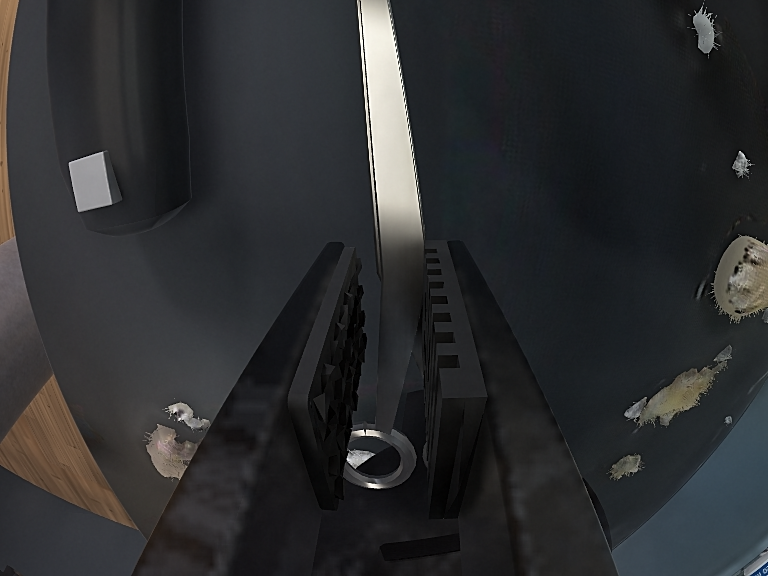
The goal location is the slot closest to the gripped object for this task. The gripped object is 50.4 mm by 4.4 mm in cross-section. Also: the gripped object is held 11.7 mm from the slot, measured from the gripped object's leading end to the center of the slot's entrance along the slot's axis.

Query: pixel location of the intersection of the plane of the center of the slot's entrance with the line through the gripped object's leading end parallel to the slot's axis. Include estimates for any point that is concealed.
(423, 502)

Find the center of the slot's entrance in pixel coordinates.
(463, 541)

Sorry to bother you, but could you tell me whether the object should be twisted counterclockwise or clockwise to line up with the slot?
Counterclockwise

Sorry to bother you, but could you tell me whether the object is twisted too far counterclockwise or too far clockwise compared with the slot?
Clockwise

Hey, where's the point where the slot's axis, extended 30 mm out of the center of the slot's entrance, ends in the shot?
(469, 495)

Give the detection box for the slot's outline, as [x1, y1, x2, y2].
[377, 513, 546, 562]

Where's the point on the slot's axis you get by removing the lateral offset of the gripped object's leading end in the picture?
(465, 526)

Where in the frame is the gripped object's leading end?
(422, 484)

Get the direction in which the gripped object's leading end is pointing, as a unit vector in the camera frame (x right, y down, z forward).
[0.12, 0.89, 0.45]

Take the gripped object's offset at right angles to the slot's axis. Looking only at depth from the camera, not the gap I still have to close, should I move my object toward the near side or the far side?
Toward the near side.

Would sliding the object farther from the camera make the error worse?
Yes

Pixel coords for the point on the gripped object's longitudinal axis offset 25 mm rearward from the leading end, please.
(417, 434)

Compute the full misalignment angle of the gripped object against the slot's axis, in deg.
1
